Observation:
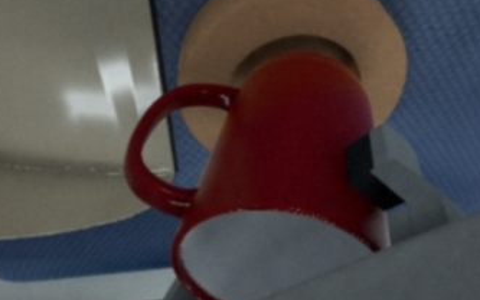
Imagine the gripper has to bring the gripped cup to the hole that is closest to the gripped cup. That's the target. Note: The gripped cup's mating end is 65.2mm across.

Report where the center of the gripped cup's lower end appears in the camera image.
[302, 105]
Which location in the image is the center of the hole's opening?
[294, 95]
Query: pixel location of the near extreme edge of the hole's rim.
[277, 38]
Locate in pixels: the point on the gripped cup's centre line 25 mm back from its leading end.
[298, 137]
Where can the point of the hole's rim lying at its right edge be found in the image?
[360, 75]
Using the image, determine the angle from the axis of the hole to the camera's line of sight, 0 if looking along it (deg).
40
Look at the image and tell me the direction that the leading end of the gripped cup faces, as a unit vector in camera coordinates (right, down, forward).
[0.15, -0.62, 0.77]
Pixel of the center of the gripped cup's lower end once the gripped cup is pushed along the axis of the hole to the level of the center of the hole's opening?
[299, 94]
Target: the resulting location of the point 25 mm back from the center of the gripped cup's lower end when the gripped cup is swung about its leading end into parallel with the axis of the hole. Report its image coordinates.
[313, 140]
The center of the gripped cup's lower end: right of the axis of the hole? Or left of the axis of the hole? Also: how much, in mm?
3 mm right
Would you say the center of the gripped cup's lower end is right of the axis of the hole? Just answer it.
yes
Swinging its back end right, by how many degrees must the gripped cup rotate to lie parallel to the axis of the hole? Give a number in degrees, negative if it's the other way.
14
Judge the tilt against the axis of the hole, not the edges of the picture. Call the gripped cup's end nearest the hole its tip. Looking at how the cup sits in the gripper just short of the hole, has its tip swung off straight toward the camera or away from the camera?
Its tip has swung 9° away from the camera.
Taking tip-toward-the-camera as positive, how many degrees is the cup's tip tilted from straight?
-9 degrees
